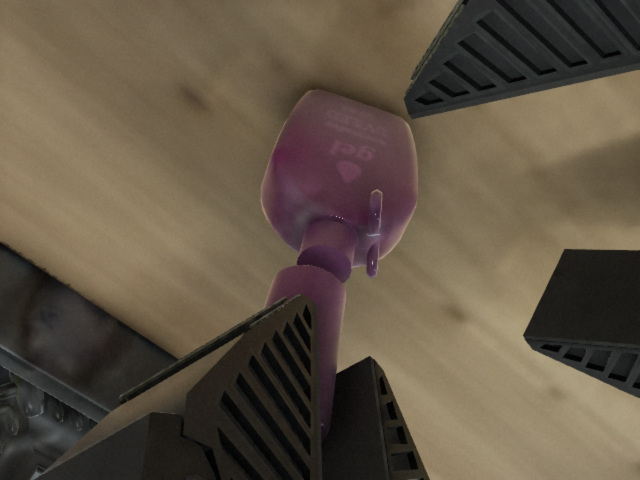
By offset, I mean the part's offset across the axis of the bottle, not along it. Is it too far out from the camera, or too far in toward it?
Too far out from the camera, 1.5 mm.
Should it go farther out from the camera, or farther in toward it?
Farther in toward the camera, 1.5 mm.
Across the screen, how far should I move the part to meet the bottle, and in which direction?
2.0 mm to the right
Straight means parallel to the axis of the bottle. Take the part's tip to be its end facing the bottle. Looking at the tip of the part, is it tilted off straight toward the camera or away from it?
Toward
